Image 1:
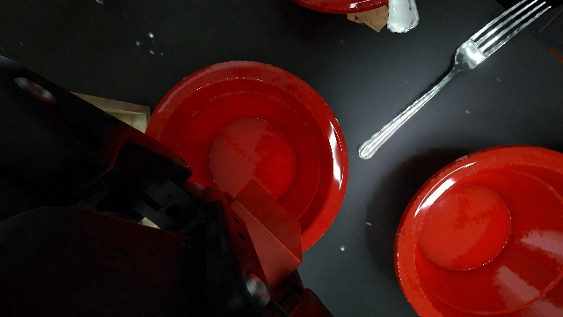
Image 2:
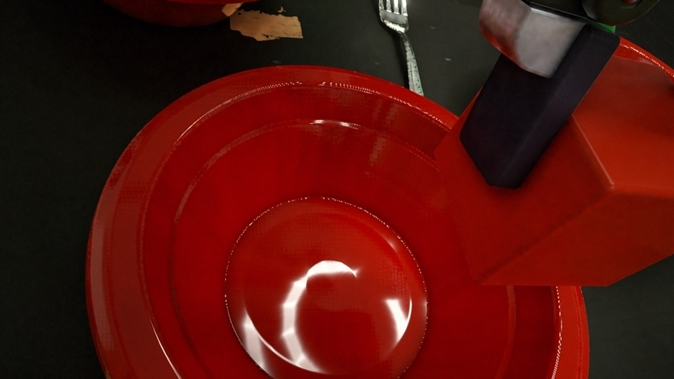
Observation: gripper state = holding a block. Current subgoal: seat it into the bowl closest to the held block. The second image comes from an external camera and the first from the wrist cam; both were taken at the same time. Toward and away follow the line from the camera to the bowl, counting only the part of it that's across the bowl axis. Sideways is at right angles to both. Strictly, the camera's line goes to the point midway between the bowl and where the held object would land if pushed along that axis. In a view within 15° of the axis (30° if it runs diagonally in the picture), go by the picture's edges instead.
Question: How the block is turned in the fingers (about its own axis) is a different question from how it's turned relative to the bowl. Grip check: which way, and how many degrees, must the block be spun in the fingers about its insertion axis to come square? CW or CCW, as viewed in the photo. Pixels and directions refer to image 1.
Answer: CW 3°
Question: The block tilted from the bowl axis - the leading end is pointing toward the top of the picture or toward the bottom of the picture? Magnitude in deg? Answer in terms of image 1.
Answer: 0 degrees
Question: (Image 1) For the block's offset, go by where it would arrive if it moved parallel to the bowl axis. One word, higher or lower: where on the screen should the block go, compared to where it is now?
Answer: higher
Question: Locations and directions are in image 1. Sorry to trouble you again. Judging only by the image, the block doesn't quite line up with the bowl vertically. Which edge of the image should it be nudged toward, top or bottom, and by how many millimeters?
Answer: Top, 31.3 mm
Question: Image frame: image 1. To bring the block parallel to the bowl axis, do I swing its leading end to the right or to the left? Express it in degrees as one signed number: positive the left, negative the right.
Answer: 0
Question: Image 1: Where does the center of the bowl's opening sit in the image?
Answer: (241, 170)
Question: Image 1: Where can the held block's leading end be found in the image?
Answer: (254, 222)
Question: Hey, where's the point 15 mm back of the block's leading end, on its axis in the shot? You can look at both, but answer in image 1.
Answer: (250, 232)
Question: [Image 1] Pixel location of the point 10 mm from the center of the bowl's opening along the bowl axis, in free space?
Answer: (238, 173)
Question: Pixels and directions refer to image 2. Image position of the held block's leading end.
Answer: (515, 217)
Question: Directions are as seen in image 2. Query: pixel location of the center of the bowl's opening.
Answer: (372, 230)
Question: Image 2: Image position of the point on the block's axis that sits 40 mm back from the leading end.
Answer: (621, 129)
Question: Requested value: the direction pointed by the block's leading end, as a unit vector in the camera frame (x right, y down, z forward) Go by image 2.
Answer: [-0.30, 0.56, 0.77]
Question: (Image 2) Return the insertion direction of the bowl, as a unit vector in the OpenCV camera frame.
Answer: [-0.30, 0.56, 0.77]
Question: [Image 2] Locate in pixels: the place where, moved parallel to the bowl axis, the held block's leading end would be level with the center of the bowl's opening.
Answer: (462, 260)
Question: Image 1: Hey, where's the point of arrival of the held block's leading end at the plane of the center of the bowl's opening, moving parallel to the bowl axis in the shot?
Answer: (261, 207)
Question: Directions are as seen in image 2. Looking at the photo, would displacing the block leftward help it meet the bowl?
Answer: Yes
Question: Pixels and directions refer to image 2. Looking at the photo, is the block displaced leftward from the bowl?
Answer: No
